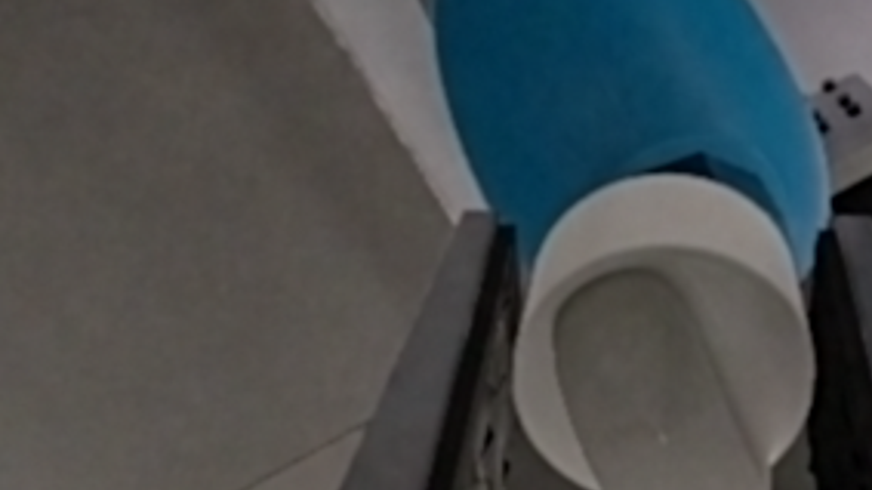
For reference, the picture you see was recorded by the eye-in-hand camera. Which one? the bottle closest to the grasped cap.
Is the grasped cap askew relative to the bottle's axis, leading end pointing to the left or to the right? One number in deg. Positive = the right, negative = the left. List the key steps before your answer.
Leading end at (664, 293)
20 mm back along its center line: (663, 409)
If it were straight, that would be at (708, 408)
The difference has a component of 41.9 px to the left
At about 9.86 px/mm, that's 41.9 / 9.86 = 4.2 mm
Its rear end leans asin(4.2 / 20) = 12° that way, so its leading end points to the right
So: 12
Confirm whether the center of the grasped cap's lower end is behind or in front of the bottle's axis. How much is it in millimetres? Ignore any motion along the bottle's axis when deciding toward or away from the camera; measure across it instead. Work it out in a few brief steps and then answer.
Leading end at (664, 293), bottle at (710, 282)
Gap along the axis ≈ 15.8 mm
Pushed straight on, it lands at (637, 221)
Its miss has a component of 86.0 px toward the viewer
Scale that way ≈ 6.2 px/mm
Offset = 86.0 / 6.2 = 13.9 mm
So: 13.9 mm in front
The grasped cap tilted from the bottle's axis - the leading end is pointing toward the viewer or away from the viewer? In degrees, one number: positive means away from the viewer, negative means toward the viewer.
6
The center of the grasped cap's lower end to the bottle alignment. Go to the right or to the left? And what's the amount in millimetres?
5.8 mm right
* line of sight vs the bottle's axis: 38°
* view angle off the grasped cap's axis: 35°
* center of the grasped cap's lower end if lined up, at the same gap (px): (743, 357)
